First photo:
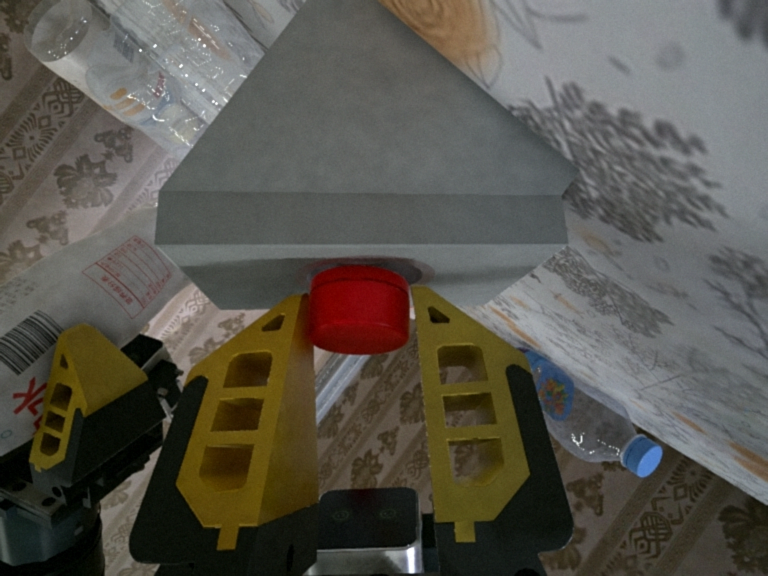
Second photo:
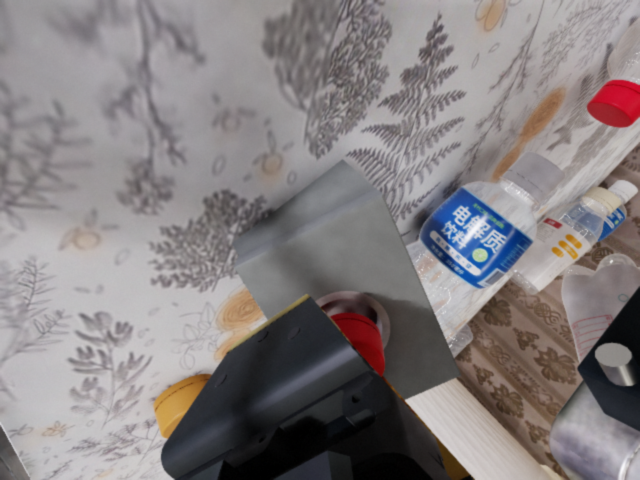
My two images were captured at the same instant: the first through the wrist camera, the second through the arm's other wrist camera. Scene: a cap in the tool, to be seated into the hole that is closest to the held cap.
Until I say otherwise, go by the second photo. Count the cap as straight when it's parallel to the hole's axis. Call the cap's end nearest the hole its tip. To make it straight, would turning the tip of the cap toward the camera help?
No
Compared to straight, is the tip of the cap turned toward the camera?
Yes
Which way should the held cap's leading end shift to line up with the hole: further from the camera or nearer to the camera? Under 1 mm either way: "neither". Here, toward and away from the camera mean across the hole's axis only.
nearer
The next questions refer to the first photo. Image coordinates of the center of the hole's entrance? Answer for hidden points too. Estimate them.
x=364, y=278
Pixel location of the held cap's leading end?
x=359, y=287
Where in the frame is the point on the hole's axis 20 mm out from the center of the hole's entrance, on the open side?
x=366, y=344
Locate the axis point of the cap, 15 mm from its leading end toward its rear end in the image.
x=358, y=335
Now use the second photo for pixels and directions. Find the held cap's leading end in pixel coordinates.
x=347, y=338
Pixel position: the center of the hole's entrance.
x=344, y=332
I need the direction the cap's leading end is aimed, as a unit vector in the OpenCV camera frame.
[0.05, -0.44, 0.90]
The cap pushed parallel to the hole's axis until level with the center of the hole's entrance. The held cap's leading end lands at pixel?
x=346, y=335
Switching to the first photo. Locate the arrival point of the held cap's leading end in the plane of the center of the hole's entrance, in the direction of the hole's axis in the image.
x=359, y=278
